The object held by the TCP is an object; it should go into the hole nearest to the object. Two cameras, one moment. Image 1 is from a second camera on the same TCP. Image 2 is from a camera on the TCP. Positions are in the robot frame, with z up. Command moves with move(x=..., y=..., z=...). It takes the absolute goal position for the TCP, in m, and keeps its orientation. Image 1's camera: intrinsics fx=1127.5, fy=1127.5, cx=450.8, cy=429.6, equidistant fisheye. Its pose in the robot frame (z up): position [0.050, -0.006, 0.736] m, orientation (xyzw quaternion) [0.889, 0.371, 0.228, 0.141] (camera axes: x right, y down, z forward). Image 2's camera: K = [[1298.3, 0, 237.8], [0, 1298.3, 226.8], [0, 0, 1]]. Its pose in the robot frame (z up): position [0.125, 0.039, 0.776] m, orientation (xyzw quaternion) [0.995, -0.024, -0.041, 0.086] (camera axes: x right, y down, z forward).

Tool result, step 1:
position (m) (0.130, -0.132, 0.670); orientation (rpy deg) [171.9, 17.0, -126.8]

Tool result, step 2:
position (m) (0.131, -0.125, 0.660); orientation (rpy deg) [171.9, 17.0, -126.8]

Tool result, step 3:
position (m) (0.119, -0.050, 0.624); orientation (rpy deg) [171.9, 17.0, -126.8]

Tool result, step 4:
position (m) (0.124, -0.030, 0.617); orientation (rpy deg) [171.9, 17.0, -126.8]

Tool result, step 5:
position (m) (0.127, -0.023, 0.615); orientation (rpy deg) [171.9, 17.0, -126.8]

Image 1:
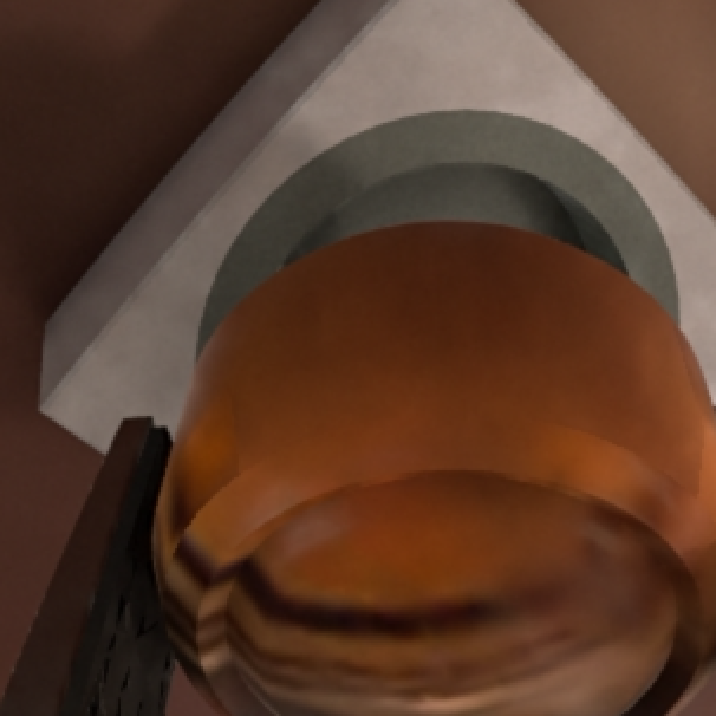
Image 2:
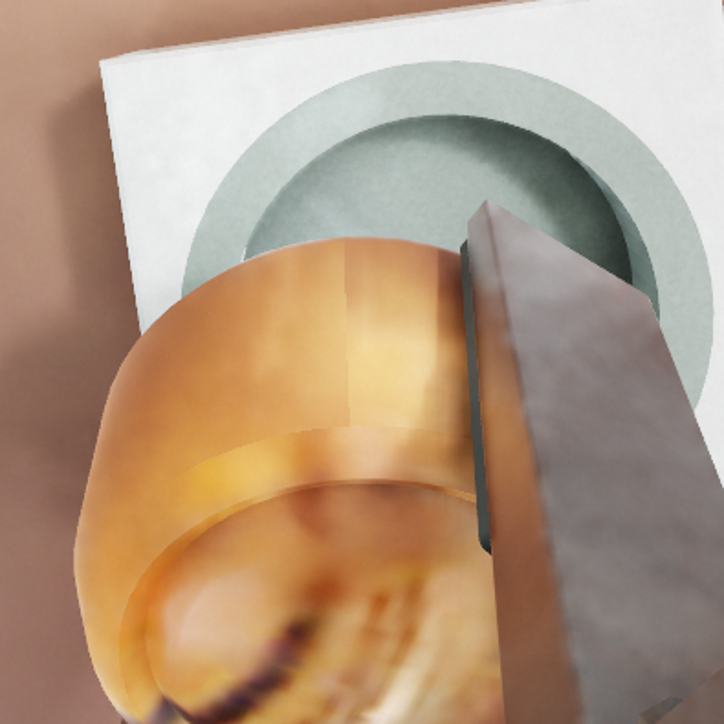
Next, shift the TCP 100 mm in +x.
move(x=0.227, y=-0.023, z=0.615)
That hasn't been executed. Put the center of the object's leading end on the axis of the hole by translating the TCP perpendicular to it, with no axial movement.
move(x=0.141, y=-0.018, z=0.615)
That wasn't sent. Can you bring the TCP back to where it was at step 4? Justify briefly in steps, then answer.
Now at (0.127, -0.023, 0.615)
Move by (-0.003, -0.007, 0.002)
x: 0.127 - 0.003 = 0.124
y: -0.023 - 0.007 = -0.030
z: 0.615 + 0.002 = 0.617
So: move(x=0.124, y=-0.030, z=0.617)
